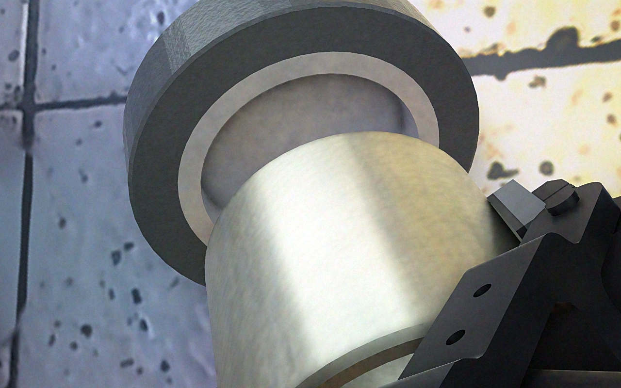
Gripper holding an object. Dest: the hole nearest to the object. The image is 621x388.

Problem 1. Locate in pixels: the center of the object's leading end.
(348, 256)
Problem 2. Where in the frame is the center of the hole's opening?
(313, 174)
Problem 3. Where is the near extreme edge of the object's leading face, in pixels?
(297, 143)
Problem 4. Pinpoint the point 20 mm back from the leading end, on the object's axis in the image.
(370, 311)
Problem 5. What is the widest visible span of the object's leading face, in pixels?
287
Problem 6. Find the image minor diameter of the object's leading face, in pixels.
220
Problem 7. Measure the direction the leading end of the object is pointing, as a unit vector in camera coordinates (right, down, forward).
[-0.20, -0.53, 0.83]
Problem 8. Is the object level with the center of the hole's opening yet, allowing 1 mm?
No
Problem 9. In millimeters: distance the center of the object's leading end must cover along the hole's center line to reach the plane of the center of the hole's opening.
49 mm
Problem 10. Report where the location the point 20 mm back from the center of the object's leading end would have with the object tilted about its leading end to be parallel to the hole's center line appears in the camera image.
(375, 318)
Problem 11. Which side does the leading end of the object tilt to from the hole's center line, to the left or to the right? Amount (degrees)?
1 deg right
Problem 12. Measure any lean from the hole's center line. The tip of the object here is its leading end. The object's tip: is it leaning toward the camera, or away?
away
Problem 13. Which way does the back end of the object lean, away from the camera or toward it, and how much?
Toward the camera, 8 degrees.
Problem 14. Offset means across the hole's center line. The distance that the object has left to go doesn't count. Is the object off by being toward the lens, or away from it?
Toward the lens, 13 mm.
